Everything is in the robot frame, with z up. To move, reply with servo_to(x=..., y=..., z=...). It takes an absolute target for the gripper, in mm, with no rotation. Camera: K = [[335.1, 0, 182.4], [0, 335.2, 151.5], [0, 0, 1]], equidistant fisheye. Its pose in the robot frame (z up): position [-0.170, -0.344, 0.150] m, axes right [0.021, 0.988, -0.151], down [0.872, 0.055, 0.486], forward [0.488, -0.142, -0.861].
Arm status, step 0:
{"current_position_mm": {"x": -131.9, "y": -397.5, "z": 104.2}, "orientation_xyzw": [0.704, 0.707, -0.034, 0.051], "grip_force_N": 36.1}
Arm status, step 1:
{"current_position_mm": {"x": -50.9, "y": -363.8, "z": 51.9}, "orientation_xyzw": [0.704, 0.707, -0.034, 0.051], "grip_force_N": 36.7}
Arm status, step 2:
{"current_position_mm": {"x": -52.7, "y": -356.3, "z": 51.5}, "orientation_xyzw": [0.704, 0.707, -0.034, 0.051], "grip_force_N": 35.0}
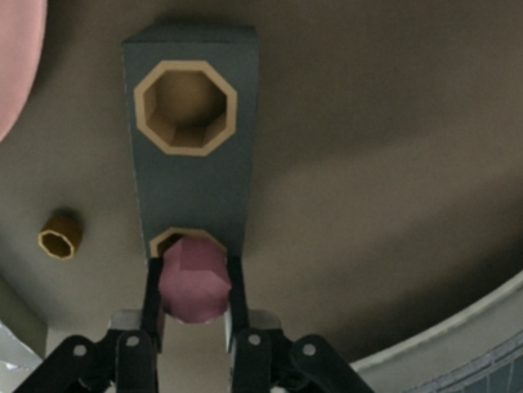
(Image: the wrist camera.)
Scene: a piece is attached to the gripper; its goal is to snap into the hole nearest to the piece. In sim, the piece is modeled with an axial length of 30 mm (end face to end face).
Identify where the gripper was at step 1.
{"x": -50.9, "y": -363.8, "z": 51.9}
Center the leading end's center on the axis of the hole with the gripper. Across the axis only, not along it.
servo_to(x=-50.7, y=-360.5, z=51.5)
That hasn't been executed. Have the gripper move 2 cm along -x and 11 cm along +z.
servo_to(x=-72.7, y=-356.3, z=161.5)
